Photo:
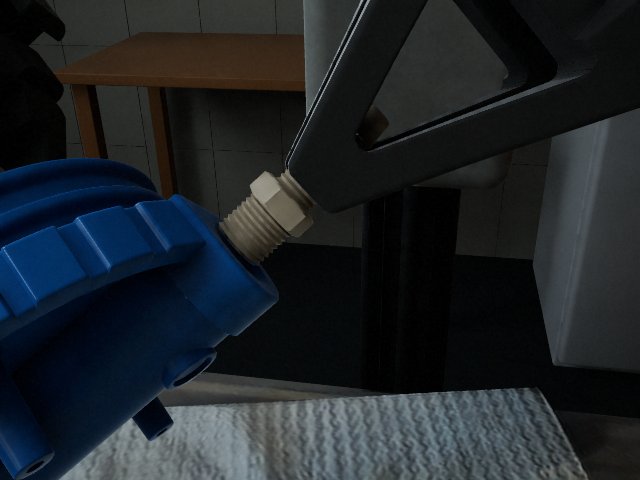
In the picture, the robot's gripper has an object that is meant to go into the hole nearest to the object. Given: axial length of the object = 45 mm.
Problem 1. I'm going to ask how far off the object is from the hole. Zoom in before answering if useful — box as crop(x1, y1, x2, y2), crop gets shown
crop(170, 80, 410, 320)
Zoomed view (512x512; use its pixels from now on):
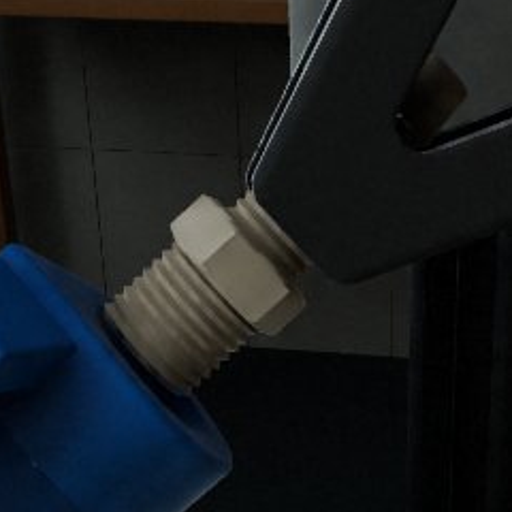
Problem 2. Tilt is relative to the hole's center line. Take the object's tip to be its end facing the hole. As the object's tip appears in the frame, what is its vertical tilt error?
Tip tilted down
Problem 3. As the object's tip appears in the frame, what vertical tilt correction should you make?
Tip tilted up
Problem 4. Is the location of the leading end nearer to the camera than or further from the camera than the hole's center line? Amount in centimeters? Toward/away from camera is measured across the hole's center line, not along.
0.22 cm nearer
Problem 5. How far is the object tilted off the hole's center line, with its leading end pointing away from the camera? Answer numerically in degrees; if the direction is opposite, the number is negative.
-1
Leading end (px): (143, 353)
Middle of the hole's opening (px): (151, 370)
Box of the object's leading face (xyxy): [100, 307, 185, 399]
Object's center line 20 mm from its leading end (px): (280, 228)
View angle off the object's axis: 82 degrees
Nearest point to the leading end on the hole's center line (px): (157, 365)
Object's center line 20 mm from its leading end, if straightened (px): (284, 232)
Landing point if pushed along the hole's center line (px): (137, 358)
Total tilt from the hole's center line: 2 degrees
